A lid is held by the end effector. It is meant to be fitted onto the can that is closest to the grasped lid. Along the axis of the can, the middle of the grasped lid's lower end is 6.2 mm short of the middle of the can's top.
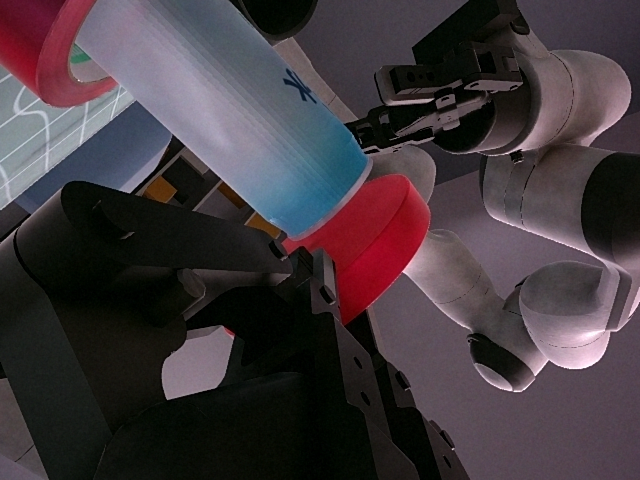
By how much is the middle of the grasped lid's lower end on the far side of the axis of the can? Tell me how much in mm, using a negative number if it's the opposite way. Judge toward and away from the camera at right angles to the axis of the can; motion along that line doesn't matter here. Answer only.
-9.6
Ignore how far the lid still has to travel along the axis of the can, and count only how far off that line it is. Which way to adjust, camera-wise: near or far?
Far.
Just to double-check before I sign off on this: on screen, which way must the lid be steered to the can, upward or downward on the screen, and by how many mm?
Upward, 20.3 mm
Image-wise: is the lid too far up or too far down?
Too far down
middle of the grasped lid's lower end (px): (311, 247)
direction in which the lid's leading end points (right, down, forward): [-0.62, -0.74, -0.25]
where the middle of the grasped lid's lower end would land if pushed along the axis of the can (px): (300, 237)
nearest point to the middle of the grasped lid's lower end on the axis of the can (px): (340, 209)
